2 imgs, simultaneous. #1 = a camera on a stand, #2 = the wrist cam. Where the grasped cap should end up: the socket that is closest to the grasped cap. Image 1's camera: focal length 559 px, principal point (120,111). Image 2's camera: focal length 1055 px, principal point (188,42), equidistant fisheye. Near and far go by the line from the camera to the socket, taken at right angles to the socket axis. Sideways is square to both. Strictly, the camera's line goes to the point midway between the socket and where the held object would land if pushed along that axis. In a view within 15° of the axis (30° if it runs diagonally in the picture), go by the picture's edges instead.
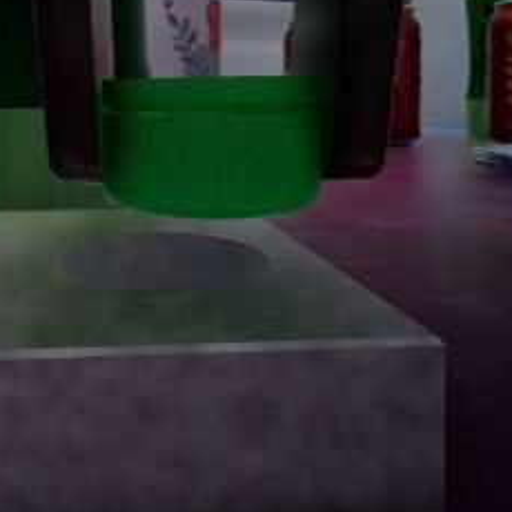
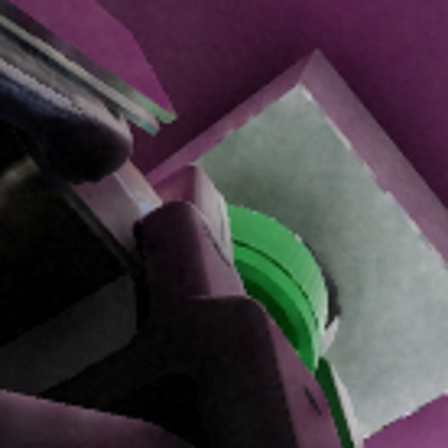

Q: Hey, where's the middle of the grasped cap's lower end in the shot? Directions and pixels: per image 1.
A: (207,199)
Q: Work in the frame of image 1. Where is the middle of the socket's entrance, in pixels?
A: (163,256)
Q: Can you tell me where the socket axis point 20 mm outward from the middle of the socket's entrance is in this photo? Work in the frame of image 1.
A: (162,118)
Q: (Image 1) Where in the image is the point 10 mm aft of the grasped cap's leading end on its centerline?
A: (207,126)
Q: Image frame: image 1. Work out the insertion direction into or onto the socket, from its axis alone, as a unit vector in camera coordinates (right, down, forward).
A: [0.01, 1.00, 0.02]
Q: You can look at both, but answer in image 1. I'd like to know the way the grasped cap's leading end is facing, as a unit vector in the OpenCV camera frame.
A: [0.02, 1.00, 0.04]
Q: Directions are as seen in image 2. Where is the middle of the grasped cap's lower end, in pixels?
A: (228,290)
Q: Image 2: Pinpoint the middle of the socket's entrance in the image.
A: (242,303)
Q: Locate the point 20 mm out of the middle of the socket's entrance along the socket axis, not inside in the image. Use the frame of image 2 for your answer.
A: (209,373)
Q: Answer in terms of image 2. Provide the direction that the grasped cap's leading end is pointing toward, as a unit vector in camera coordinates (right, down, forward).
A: [0.24, -0.26, 0.93]
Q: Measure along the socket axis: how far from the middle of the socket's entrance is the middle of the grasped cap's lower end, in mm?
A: 9.1 mm
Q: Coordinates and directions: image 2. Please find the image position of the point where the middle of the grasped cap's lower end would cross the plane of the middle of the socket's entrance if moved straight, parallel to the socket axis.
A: (242,262)
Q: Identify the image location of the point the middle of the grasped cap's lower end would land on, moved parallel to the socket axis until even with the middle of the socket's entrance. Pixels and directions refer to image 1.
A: (208,265)
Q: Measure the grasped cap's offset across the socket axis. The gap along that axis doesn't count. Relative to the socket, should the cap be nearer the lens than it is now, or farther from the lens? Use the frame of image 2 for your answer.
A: Farther
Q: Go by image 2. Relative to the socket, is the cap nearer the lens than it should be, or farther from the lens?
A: Nearer
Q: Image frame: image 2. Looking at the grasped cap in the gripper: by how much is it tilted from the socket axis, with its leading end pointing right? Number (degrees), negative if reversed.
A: -1
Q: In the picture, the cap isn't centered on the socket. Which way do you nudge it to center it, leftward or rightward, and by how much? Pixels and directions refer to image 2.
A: Rightward, 2.7 mm
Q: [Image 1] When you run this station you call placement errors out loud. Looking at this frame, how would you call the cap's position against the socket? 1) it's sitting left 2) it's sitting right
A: 2
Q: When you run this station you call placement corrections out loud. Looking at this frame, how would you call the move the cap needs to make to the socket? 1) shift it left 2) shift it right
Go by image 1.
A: 1
